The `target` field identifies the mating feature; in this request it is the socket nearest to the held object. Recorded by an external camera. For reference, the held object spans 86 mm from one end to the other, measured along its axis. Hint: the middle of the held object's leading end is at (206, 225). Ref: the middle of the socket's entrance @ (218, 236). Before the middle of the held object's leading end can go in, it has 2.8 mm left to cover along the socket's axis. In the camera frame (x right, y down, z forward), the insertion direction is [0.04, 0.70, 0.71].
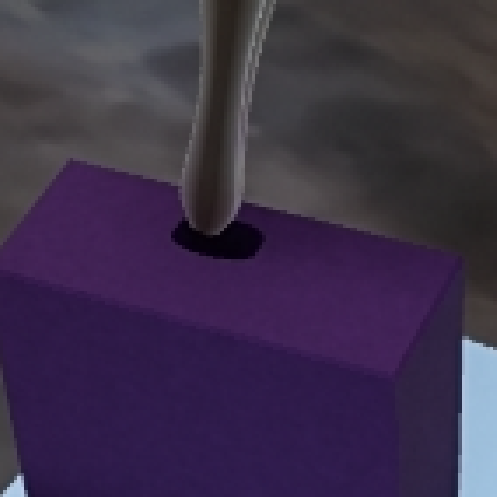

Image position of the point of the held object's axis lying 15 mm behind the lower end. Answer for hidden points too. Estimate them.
(222, 114)
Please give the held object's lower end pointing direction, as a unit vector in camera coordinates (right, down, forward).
[-0.14, 0.65, 0.75]
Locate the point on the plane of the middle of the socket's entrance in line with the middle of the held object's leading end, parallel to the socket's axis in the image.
(208, 246)
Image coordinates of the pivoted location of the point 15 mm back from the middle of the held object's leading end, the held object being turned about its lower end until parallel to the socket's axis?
(195, 106)
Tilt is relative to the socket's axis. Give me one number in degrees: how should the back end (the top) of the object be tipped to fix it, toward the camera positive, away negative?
-5°
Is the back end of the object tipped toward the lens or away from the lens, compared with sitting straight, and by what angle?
Toward the lens, 5°
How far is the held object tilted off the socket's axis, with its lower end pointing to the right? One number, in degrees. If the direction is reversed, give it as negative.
-10
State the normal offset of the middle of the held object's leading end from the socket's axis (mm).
1.8
